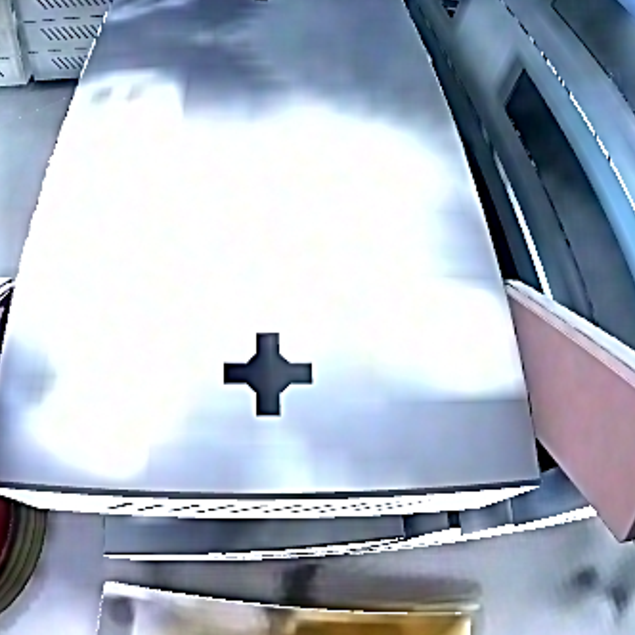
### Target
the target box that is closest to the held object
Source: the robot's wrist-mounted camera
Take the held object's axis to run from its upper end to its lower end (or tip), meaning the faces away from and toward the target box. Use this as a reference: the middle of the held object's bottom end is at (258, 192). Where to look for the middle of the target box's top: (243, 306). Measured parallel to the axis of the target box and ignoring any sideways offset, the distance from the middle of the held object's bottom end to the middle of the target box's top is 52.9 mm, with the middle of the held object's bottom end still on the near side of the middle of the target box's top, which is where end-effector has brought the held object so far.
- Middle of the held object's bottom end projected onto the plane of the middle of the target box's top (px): (243, 294)

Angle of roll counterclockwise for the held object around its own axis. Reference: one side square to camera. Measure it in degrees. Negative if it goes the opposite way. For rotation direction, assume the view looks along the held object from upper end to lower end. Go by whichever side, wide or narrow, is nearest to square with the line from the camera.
1
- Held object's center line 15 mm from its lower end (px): (259, 151)

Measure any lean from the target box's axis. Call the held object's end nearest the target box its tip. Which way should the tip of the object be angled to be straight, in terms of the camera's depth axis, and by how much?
Toward the camera, 2°

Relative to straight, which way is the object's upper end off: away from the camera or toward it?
Its upper end is off toward the camera.

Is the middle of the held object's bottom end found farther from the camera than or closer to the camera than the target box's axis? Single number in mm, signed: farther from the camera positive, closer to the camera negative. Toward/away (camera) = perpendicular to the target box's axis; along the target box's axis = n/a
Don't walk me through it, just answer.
4.6

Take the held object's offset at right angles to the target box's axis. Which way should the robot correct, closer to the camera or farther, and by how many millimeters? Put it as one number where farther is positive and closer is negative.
-4.6 mm

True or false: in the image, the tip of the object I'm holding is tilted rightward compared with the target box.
True
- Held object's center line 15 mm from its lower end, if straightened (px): (265, 151)

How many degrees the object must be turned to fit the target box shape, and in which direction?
4° counterclockwise

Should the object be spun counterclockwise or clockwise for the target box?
Counterclockwise
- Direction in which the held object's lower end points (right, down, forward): [0.00, 0.41, 0.91]
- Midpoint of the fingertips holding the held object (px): (260, 326)
